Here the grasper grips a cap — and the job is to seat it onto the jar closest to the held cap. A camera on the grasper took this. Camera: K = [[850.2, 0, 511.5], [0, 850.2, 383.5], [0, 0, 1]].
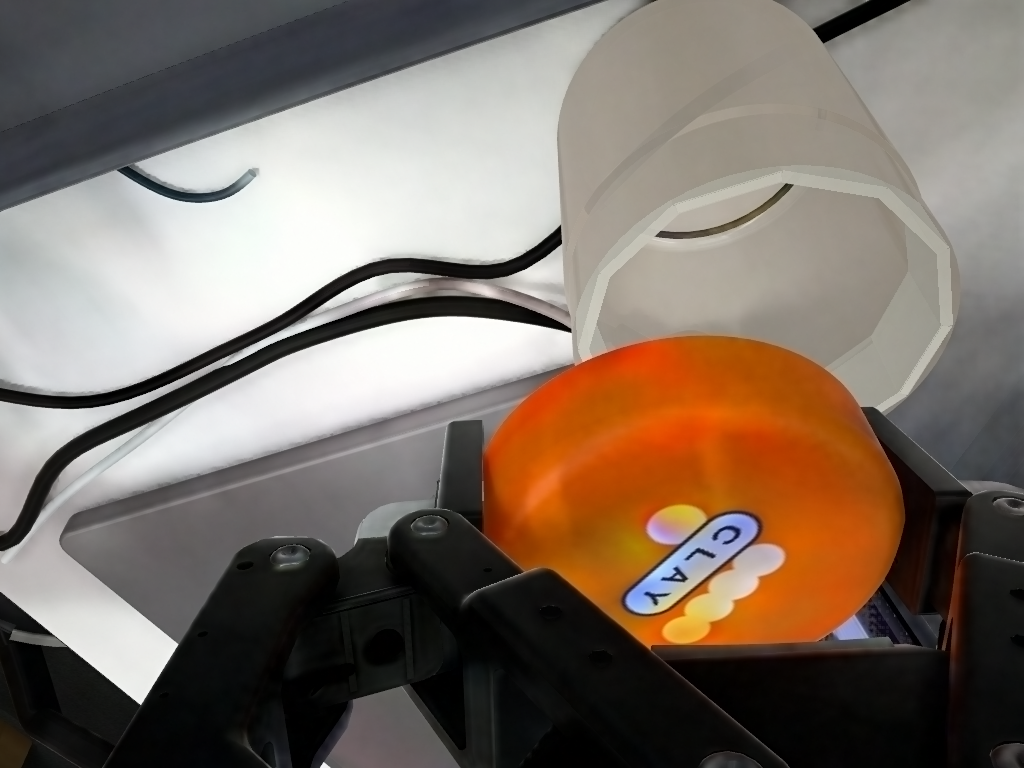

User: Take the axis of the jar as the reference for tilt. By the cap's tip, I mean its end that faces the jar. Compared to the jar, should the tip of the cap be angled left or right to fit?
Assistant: Right.
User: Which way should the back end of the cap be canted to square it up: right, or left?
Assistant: It should be canted left.
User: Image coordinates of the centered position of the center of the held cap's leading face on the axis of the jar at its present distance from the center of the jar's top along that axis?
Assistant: [779, 393]
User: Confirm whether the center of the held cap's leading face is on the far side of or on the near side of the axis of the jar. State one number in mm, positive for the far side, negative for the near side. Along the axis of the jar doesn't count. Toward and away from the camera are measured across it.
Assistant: 18.8
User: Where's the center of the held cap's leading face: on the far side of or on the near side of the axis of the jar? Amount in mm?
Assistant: 18.8 mm to the far side
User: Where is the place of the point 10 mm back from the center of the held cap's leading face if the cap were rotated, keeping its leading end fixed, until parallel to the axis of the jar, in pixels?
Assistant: [677, 534]
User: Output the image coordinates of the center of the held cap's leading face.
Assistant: [670, 490]
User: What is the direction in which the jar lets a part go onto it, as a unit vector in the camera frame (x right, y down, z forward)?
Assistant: [0.02, -0.67, 0.75]
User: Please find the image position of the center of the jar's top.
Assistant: [761, 337]
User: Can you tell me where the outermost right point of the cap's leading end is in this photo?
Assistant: [870, 441]
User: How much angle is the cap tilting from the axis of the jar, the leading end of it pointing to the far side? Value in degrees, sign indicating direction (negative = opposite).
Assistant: 1
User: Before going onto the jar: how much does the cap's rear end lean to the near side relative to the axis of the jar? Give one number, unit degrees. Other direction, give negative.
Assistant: 1
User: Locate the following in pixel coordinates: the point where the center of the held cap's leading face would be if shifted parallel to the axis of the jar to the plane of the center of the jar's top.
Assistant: [661, 434]
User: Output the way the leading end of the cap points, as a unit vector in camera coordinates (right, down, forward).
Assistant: [-0.04, -0.64, 0.77]
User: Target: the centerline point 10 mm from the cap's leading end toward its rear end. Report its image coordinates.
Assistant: [681, 533]
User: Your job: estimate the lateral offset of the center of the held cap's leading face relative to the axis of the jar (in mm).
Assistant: 28.7
